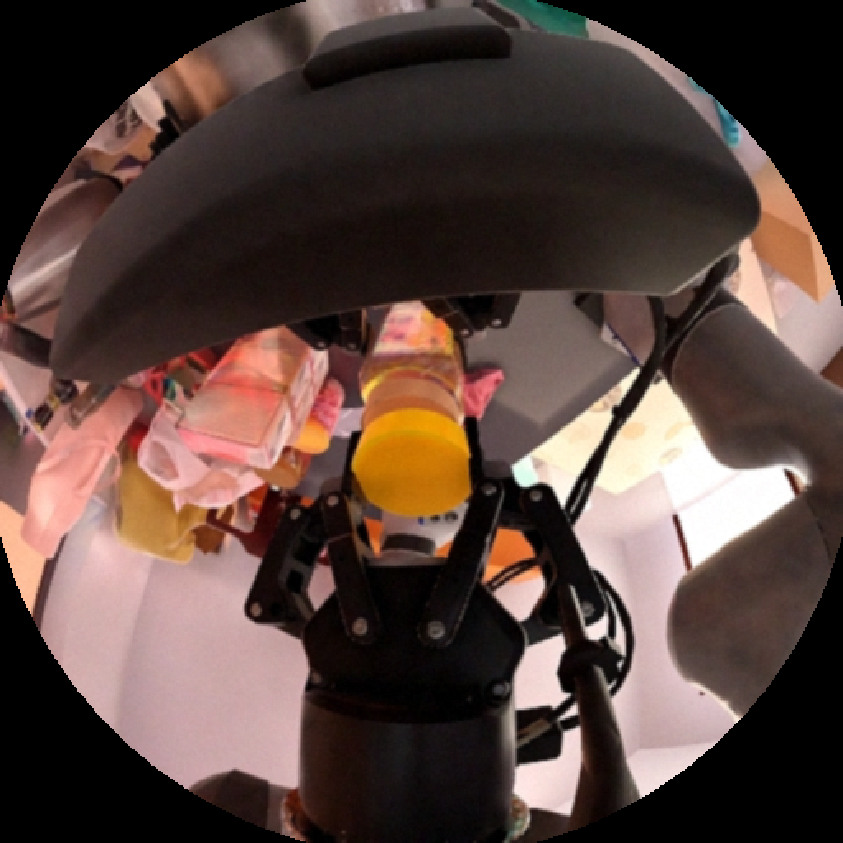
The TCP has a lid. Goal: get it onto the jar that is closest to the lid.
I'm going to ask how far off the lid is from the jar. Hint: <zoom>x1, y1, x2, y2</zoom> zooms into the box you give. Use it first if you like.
<zoom>310, 330, 510, 530</zoom>
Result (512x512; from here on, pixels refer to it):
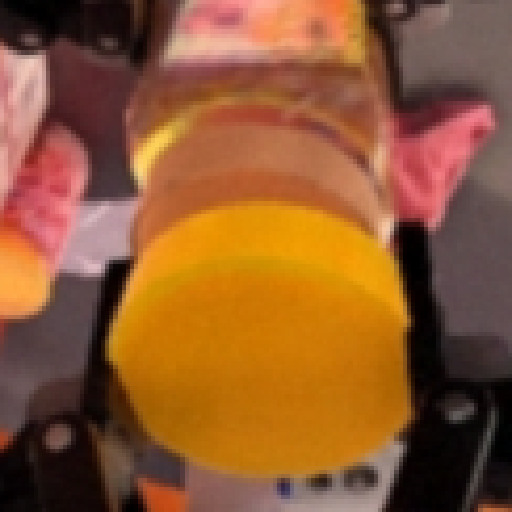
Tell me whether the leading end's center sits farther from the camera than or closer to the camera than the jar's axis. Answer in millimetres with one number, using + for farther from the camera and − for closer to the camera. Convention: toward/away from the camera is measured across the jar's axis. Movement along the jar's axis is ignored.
-1
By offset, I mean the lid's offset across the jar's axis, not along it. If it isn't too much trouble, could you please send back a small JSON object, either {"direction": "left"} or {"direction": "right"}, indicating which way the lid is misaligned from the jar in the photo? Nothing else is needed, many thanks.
{"direction": "right"}
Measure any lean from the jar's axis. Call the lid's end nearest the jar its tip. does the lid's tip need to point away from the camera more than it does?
no
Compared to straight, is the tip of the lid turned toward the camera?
No
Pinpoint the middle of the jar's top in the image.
[254, 260]
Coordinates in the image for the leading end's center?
[270, 328]
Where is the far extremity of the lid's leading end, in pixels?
[257, 424]
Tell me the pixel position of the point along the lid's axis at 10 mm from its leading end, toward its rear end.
[266, 363]
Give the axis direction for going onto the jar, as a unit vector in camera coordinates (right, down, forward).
[0.07, -0.74, 0.66]
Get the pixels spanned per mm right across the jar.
4.7
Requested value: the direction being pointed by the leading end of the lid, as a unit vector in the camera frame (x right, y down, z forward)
[0.06, -0.57, 0.82]
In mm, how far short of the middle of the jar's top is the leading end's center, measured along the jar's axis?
17 mm
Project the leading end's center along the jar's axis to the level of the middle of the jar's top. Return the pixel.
[277, 261]
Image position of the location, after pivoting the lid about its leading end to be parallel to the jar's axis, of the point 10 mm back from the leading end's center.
[265, 370]
